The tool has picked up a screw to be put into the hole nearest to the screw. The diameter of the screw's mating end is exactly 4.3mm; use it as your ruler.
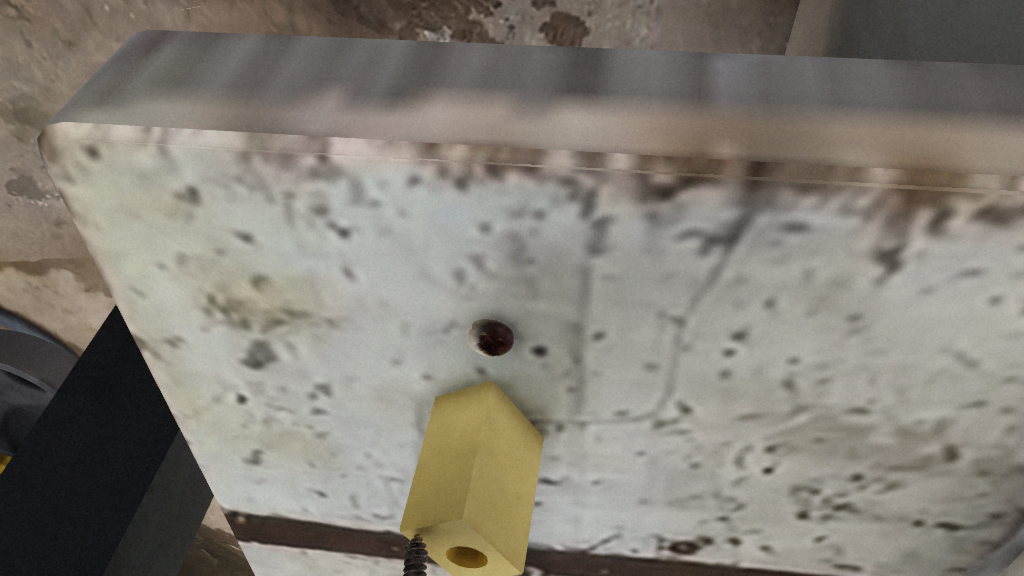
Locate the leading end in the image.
[416, 535]
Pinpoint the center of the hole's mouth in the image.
[466, 557]
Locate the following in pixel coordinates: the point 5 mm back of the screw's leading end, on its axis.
[415, 560]
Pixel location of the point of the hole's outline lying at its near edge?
[469, 547]
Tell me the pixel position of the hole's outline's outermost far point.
[464, 567]
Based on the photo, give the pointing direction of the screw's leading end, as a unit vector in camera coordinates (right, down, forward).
[-0.01, -0.71, 0.71]
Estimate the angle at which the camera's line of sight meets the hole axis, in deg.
63°
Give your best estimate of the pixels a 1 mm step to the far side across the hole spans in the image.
2.5
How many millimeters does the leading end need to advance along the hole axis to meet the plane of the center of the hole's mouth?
0.4 mm
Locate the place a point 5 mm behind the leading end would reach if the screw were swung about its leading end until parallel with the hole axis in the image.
[410, 560]
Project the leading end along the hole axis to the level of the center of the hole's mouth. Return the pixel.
[417, 533]
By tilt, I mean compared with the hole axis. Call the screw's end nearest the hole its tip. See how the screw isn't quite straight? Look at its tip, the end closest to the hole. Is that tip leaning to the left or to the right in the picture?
Left
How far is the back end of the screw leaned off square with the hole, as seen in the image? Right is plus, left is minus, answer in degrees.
9°
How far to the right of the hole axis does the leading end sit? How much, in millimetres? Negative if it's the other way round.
-10.1
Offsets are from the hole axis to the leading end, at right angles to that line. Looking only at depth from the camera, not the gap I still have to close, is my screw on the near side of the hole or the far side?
It's on the near side.
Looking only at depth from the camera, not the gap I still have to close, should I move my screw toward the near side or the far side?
Toward the far side.
